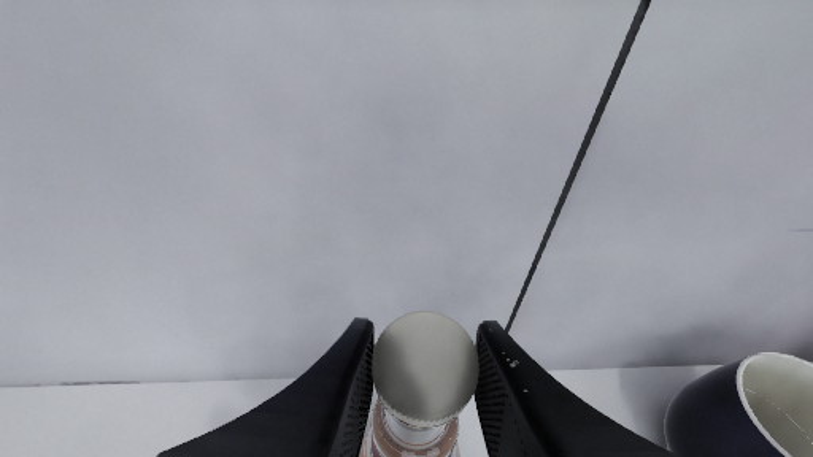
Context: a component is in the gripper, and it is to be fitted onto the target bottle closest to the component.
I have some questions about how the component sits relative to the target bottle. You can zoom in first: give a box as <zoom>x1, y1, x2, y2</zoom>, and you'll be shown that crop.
<zoom>310, 217, 550, 457</zoom>
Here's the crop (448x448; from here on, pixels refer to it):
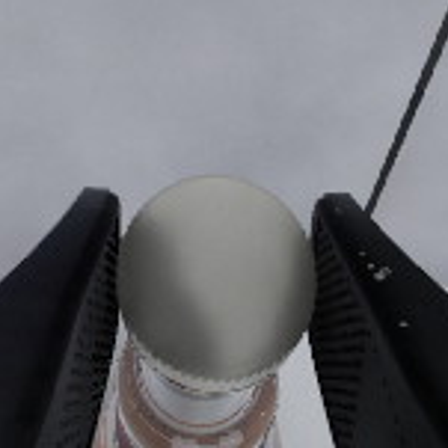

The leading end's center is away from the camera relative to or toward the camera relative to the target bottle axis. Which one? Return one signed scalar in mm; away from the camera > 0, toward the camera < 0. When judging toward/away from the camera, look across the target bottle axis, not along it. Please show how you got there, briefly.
Leading end at [212, 291], target bottle at [203, 333]
Gap along the axis ≈ 27.6 mm
Pushed straight on, it lands at [203, 353]
Its miss has a component of 19.3 px toward the camera
Scale that way ≈ 5.08 px/mm
Offset = 19.3 / 5.08 = 3.8 mm
So: -3.8

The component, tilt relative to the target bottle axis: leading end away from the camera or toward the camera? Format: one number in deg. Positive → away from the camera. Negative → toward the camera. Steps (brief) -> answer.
Leading end at [212, 291]
10 mm back along its center line: [215, 277]
If it were straight, that would be at [217, 264]
The difference has a component of 12.4 px toward the camera
At about 5.9 px/mm, that's 12.4 / 5.9 = 2.1 mm
Its back end leans asin(2.1 / 10) = 12° that way, so its leading end points away from the camera
So: 12

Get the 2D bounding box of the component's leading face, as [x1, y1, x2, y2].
[120, 202, 305, 395]

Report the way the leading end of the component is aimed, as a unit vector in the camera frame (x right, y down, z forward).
[0.00, 0.55, 0.84]

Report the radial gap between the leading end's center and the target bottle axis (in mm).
3.8

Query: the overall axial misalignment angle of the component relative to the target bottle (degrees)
12
